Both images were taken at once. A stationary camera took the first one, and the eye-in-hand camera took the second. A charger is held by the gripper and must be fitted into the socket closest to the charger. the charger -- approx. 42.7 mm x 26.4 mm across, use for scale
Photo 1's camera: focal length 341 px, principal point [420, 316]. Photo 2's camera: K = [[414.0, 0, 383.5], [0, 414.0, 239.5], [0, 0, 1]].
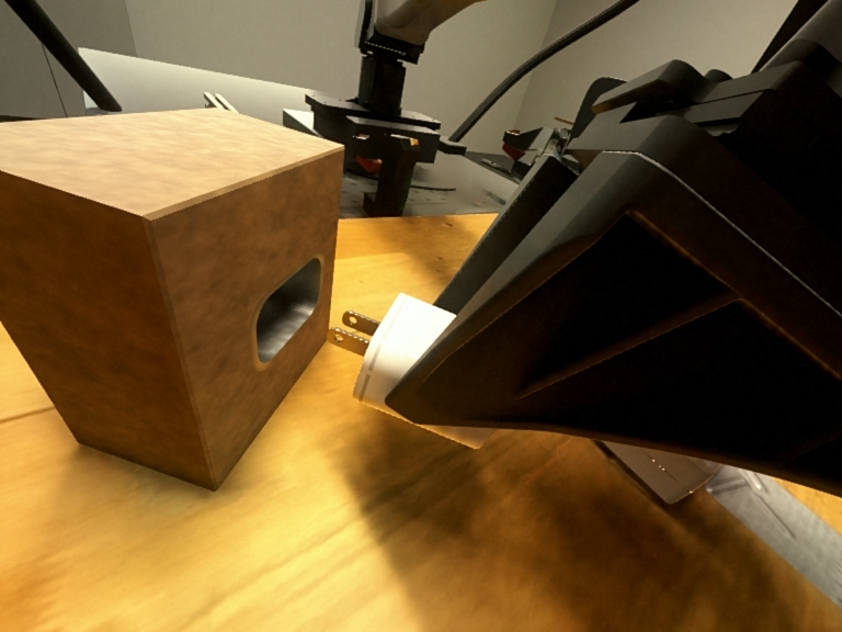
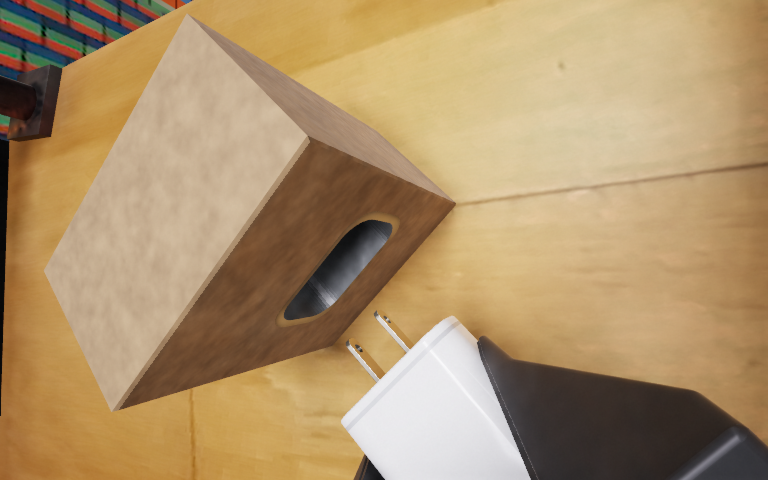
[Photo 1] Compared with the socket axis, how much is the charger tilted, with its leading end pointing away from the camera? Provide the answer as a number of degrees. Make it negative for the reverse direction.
-2
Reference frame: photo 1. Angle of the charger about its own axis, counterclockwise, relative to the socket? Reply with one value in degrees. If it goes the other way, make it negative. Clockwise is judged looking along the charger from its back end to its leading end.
-7
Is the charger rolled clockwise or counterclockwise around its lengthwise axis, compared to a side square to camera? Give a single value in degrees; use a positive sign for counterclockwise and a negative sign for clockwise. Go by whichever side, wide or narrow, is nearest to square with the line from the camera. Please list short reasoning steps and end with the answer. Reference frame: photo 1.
Across its leading end, its midline runs from [334, 330] to [337, 317]
Square to the camera, that would run from [332, 332] to [339, 316]
So it's rolled about 36° counterclockwise
Answer: 36
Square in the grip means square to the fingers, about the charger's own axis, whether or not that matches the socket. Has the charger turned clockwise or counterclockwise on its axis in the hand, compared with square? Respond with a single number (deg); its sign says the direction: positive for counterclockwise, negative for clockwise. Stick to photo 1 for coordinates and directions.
1
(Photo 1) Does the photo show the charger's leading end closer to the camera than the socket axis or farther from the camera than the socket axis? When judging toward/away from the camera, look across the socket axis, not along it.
Closer
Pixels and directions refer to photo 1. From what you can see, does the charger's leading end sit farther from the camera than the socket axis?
No
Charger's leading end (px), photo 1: [335, 324]
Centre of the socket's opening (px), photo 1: [293, 307]
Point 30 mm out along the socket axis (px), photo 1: [370, 332]
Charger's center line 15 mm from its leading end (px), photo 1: [375, 340]
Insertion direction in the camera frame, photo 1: [-0.95, -0.31, 0.05]
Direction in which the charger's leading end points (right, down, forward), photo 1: [-0.93, -0.37, 0.01]
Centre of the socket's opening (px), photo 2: [339, 271]
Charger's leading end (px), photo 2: [362, 325]
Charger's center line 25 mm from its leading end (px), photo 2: [419, 391]
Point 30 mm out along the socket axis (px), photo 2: [400, 343]
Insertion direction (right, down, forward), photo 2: [-0.64, -0.67, 0.37]
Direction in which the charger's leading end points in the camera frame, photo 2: [-0.66, -0.69, 0.30]
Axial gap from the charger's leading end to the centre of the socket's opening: 18.5 mm
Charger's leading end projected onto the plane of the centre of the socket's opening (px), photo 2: [326, 282]
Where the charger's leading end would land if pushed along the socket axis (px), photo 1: [286, 307]
